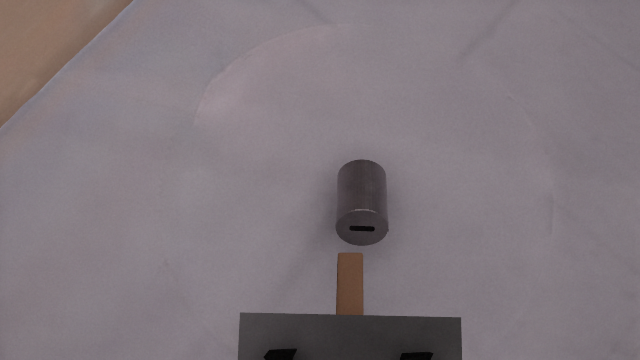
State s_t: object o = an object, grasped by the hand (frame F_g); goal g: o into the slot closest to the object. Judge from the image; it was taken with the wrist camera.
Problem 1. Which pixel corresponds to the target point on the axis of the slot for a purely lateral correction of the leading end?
[362, 264]
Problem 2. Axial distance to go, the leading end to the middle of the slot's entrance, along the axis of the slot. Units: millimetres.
16.4 mm
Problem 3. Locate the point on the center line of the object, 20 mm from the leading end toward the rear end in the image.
[349, 303]
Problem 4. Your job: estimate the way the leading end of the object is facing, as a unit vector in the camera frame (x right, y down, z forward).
[0.04, -0.69, 0.72]
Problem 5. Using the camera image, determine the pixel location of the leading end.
[350, 253]
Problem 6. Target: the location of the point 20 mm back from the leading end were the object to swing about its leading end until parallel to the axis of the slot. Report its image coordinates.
[349, 302]
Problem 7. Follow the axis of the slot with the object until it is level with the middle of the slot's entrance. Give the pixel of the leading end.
[350, 217]
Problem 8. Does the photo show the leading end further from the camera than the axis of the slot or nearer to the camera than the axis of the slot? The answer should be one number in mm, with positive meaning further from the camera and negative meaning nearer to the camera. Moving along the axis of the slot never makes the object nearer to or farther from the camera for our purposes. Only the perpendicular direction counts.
-5.6
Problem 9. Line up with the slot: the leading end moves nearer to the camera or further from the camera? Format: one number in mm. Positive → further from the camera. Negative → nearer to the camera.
+5.6
